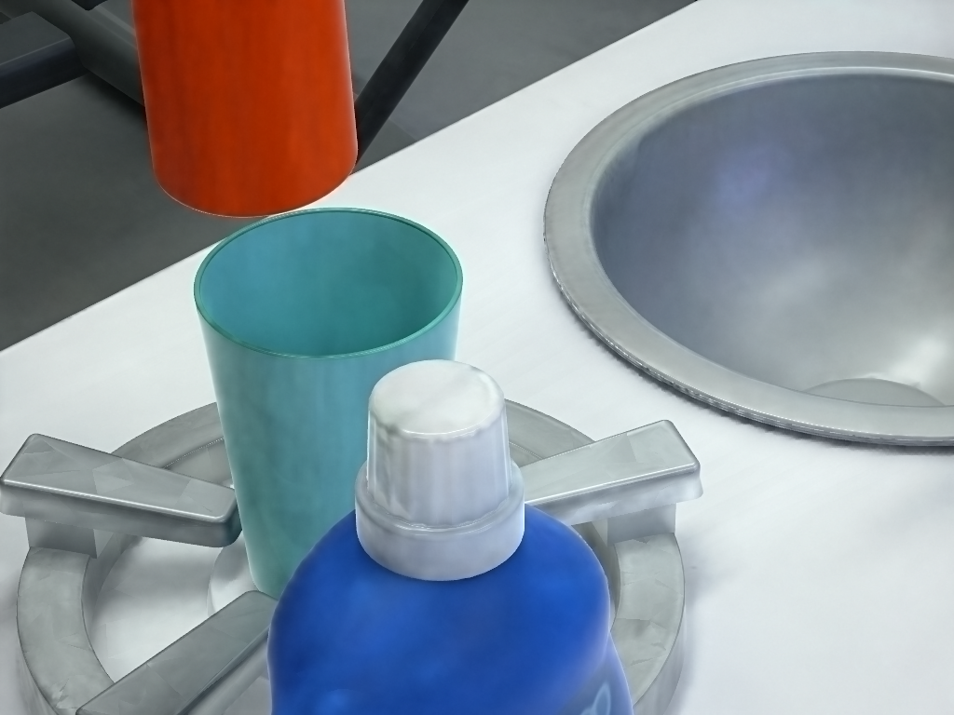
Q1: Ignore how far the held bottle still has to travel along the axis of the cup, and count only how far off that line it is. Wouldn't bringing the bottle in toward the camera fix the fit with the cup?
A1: No
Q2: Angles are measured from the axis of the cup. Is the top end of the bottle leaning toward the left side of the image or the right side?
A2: Left side
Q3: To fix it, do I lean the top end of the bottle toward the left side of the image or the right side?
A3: Right side
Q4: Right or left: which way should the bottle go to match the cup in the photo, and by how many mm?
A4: Right, 11.3 mm
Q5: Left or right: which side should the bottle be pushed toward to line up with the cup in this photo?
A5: right
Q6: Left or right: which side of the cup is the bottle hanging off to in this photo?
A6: left
